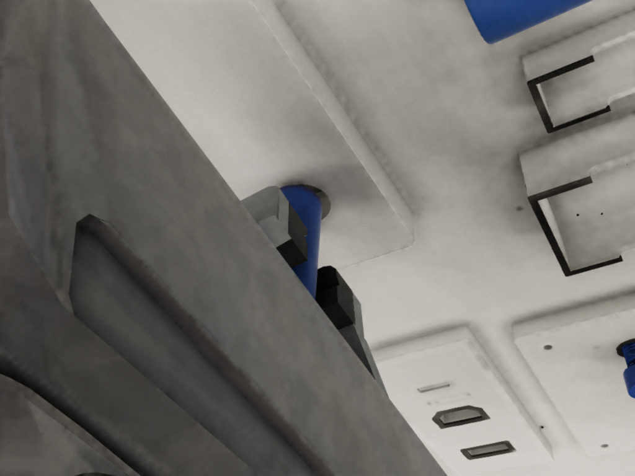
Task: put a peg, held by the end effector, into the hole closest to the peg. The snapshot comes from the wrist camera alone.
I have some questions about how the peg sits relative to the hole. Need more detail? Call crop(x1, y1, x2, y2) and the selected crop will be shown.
crop(230, 150, 350, 270)
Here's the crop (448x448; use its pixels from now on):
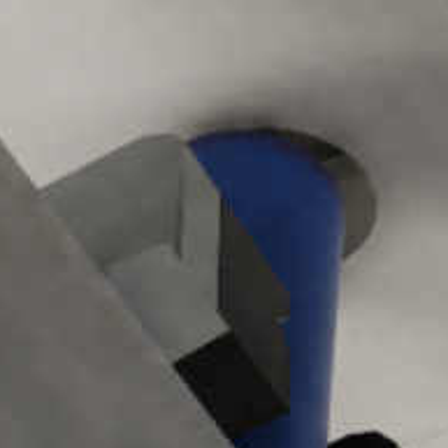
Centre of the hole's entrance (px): (273, 205)
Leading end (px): (245, 207)
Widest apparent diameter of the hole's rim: 204 px
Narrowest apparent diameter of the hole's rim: 144 px
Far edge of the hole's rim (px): (265, 275)
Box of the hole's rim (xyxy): [172, 130, 376, 275]
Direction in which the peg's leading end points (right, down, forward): [0.05, -0.64, 0.77]
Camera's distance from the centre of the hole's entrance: 21.0 cm
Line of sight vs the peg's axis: 37°
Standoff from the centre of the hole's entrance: 2.9 mm
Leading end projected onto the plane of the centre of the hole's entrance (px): (248, 182)
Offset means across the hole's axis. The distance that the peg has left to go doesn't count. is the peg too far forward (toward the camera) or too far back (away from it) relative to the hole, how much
too far forward, 2.2 mm
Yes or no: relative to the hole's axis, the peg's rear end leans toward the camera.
Yes
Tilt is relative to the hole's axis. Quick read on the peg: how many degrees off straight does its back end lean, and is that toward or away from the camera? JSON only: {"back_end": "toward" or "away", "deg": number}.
{"back_end": "toward", "deg": 7}
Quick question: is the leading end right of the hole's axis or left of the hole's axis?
Left
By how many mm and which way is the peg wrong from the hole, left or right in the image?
2.3 mm left
